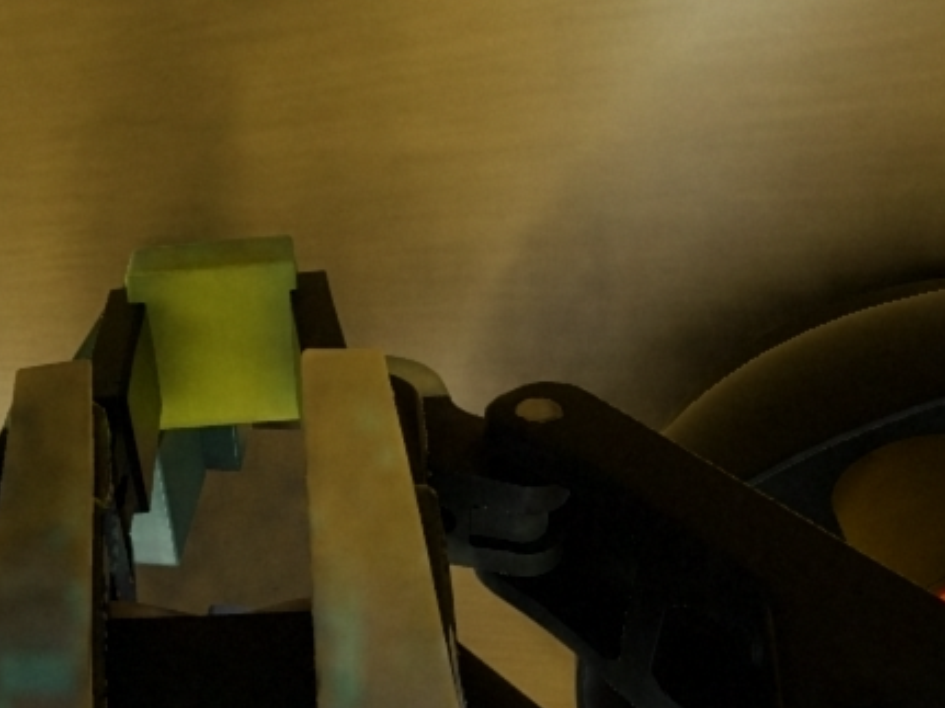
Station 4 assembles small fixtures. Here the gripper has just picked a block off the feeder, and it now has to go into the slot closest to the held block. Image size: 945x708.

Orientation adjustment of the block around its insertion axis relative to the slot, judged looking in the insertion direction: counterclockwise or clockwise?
clockwise
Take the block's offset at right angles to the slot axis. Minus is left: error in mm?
-3.3 mm
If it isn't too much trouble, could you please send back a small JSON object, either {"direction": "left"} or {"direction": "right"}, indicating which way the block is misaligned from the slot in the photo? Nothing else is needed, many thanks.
{"direction": "left"}
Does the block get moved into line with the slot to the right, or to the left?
right
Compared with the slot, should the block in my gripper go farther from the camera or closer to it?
It should go closer to the camera.
